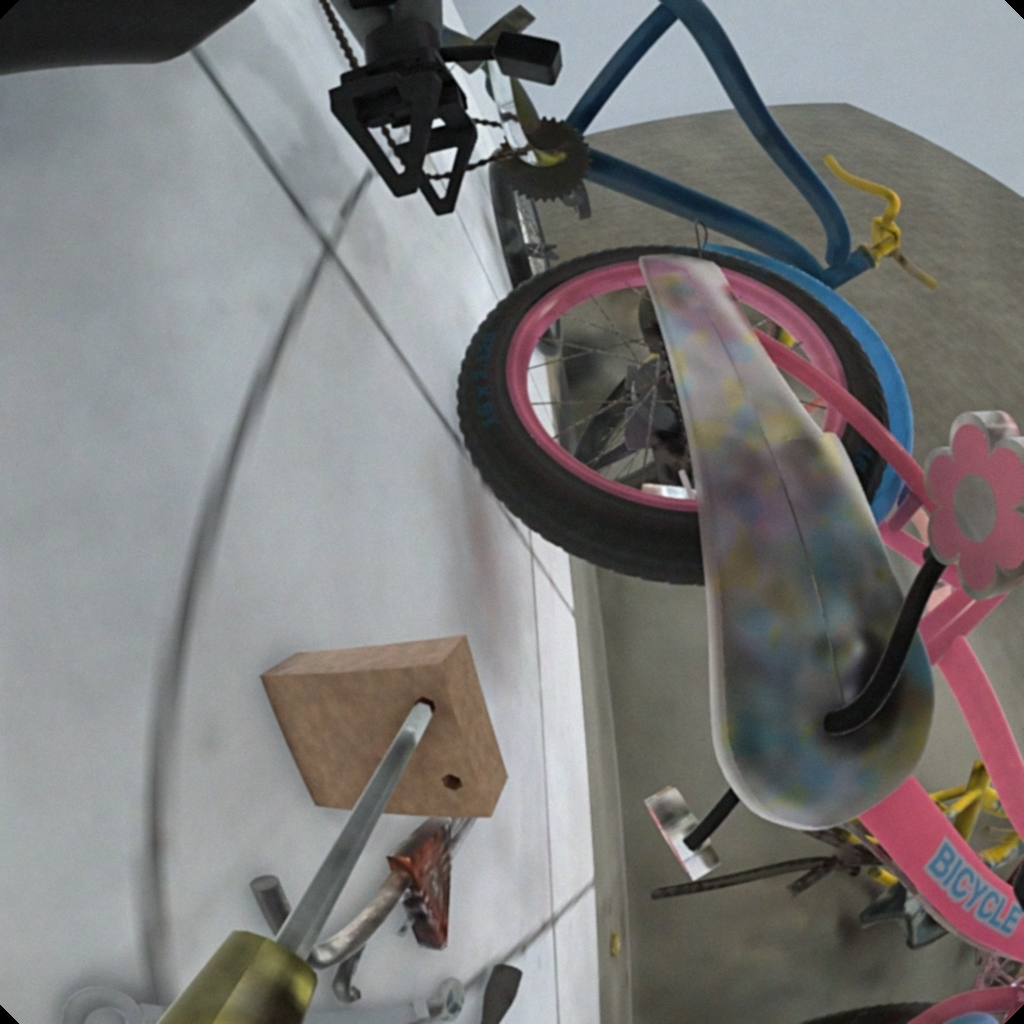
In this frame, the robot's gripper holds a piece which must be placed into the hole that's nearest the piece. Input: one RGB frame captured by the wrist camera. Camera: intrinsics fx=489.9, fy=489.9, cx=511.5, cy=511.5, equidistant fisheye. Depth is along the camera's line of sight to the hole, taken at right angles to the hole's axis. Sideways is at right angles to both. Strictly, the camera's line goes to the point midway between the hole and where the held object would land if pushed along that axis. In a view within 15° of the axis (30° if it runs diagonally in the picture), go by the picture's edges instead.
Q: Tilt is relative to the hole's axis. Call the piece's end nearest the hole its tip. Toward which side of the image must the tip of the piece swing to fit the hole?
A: Right
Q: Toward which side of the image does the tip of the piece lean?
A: Left
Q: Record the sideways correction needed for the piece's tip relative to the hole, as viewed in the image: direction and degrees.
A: Right, 7°
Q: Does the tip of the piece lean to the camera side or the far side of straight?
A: It leans to the far side, by 8°.
